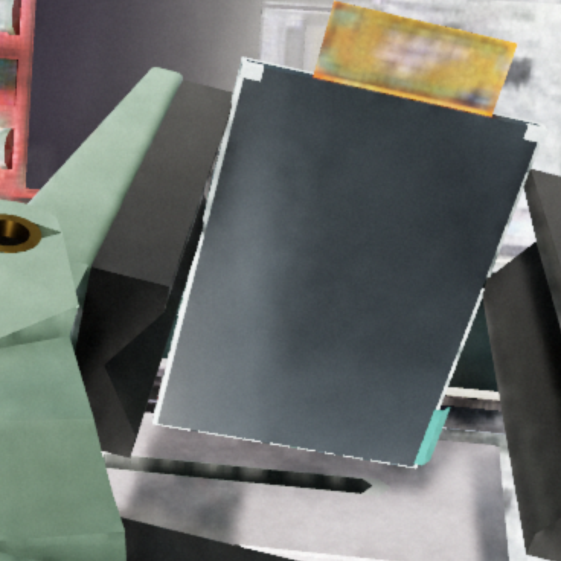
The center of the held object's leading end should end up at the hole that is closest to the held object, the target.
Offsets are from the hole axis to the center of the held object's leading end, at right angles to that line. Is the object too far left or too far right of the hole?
right
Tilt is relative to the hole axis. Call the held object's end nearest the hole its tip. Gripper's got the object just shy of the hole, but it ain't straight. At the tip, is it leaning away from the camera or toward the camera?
Toward
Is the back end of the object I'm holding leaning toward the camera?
No.
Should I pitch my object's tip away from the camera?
Yes.
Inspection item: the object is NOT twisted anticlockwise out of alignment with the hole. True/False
False
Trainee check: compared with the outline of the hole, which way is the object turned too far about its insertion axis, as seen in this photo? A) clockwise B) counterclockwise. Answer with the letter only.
B
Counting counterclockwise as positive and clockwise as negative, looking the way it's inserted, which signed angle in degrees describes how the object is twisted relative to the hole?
9°
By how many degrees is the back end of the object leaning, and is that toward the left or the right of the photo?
13°, toward the right.
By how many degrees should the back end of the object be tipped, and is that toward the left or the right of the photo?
13°, toward the left.
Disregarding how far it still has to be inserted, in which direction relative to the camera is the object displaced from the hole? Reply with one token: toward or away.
toward
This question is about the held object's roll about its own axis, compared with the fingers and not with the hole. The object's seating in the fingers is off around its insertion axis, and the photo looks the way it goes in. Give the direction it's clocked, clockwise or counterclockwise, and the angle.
counterclockwise, 7°
